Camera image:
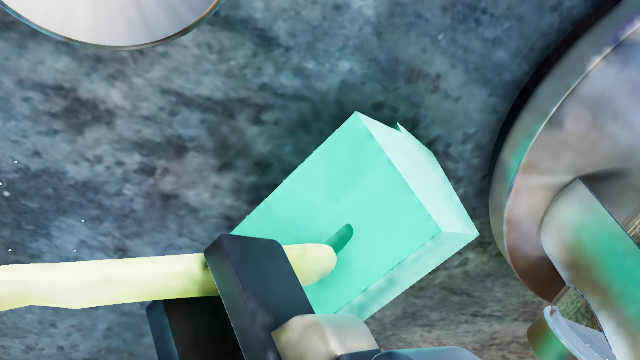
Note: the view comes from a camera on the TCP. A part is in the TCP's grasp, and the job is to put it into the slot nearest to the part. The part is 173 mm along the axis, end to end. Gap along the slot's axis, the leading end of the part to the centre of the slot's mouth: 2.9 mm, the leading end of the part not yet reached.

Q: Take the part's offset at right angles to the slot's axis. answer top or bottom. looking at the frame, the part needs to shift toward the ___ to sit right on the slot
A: top
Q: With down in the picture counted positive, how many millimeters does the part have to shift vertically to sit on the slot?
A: -5.9 mm
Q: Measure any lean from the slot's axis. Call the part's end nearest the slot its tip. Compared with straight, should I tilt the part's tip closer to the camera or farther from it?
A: Farther from the camera.
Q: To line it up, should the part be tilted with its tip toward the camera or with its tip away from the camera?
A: Tilt it 3.2° with its tip away from the camera.
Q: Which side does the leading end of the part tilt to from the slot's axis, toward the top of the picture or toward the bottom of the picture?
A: up
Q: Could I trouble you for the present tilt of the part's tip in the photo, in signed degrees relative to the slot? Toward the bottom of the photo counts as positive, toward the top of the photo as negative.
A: -1.8°
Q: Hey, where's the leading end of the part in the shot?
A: (326, 267)
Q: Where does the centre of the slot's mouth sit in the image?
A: (329, 249)
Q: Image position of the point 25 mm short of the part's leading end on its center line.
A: (275, 272)
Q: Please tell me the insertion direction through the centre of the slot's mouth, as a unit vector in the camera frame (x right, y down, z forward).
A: [0.56, 0.12, 0.82]
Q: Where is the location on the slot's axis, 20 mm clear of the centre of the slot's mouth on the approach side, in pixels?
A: (293, 249)
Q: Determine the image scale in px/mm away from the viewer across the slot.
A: 2.5
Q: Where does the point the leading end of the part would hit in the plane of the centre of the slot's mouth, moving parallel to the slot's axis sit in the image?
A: (331, 267)
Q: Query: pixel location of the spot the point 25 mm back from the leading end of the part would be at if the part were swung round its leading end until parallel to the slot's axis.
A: (279, 269)
